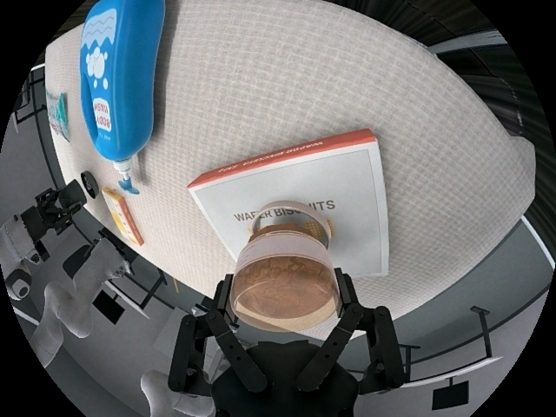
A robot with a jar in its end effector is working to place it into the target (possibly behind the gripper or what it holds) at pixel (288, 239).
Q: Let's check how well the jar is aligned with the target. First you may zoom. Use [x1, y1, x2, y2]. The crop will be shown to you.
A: [180, 150, 370, 340]
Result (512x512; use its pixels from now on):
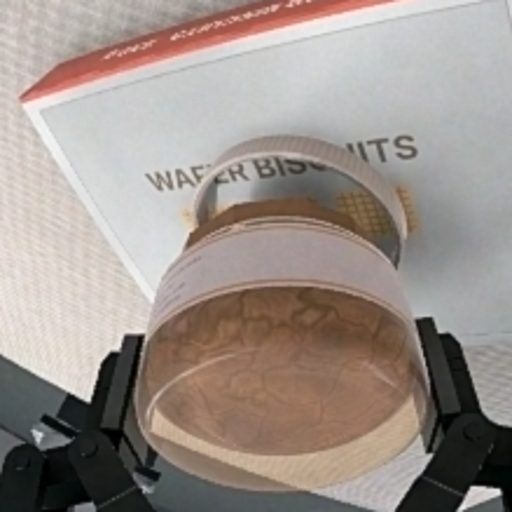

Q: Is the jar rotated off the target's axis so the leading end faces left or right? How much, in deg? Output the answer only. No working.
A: Left, 13°

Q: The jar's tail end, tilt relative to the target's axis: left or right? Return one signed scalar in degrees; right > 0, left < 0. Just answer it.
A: 13

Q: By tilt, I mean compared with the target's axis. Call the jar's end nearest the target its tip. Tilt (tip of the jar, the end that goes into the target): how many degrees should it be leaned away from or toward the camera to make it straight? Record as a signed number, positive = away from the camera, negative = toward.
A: -11°

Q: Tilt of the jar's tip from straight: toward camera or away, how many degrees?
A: Away, 11°

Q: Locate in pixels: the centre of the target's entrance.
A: [293, 242]

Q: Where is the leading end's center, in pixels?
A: [279, 285]

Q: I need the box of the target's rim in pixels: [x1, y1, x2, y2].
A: [196, 158, 395, 306]

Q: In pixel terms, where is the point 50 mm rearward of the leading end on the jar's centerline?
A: [281, 401]

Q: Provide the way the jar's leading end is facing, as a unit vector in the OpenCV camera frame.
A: [0.01, -0.48, 0.88]

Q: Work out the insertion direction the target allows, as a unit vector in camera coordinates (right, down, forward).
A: [0.27, -0.58, 0.77]

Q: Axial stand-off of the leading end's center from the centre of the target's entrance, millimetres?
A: 18.6 mm

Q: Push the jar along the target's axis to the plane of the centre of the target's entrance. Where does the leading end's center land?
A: [291, 248]

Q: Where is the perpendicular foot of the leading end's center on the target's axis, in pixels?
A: [280, 278]
